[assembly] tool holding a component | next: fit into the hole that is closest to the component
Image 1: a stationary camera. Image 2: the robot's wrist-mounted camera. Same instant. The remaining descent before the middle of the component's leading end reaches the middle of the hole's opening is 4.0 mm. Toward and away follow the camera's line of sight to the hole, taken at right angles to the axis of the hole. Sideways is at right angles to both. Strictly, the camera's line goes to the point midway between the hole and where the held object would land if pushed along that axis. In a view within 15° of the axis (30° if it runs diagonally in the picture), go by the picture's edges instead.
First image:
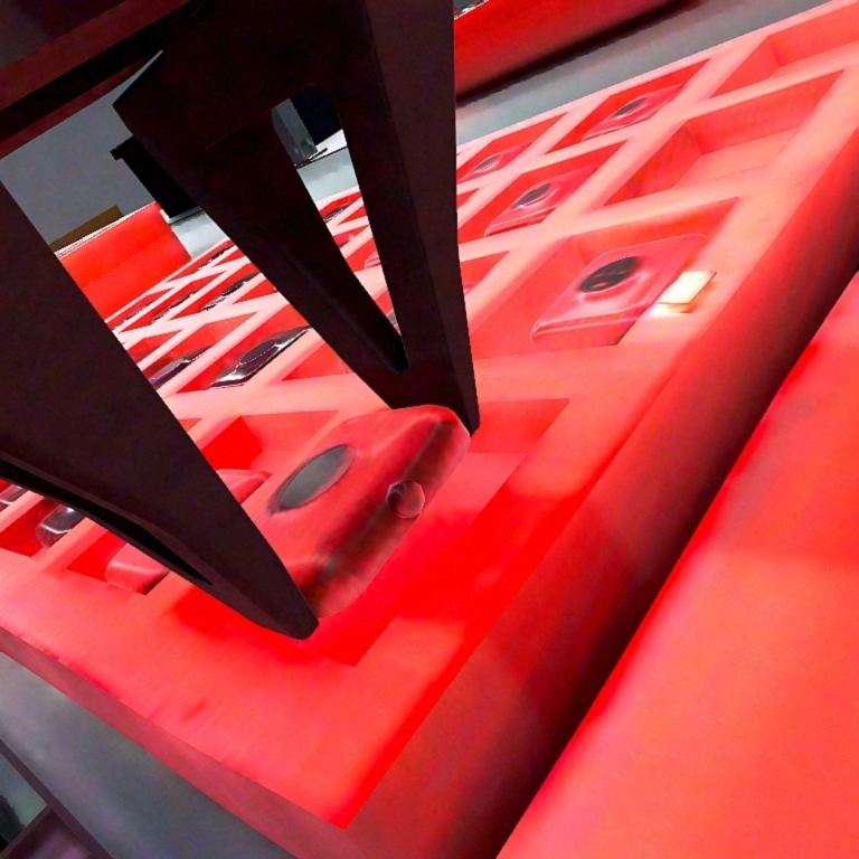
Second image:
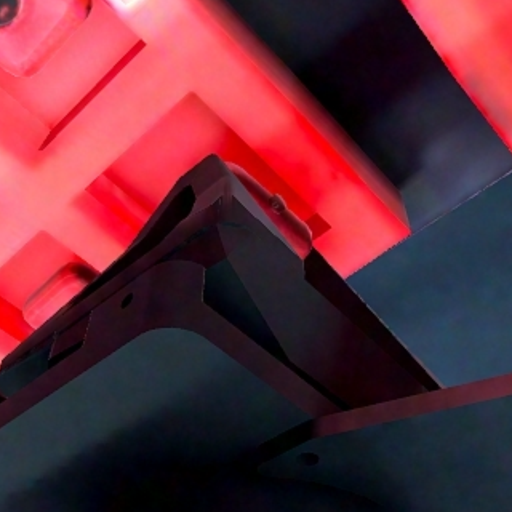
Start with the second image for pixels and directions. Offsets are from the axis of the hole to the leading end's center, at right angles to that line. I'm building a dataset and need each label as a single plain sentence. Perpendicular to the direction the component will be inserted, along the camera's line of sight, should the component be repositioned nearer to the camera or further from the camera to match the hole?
It should be repositioned nearer to the camera.
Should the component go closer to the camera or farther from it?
Closer
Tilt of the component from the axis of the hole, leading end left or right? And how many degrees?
0°
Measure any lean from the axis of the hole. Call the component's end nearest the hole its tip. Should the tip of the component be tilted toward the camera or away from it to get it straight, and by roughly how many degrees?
Away from the camera, 5°
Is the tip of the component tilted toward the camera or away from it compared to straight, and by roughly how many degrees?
Toward the camera, 5°
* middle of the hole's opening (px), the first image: [382, 506]
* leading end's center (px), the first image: [355, 521]
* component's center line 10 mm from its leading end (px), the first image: [320, 478]
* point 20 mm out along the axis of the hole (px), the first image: [324, 417]
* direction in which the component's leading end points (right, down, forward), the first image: [0.54, 0.74, 0.39]
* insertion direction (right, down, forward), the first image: [0.46, 0.79, 0.41]
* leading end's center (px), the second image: [234, 225]
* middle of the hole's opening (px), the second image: [209, 208]
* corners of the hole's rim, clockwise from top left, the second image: [83, 189], [191, 88], [333, 227], [224, 303]
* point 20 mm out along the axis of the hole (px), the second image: [204, 246]
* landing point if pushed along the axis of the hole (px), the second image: [234, 217]
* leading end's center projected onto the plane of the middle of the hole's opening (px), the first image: [367, 538]
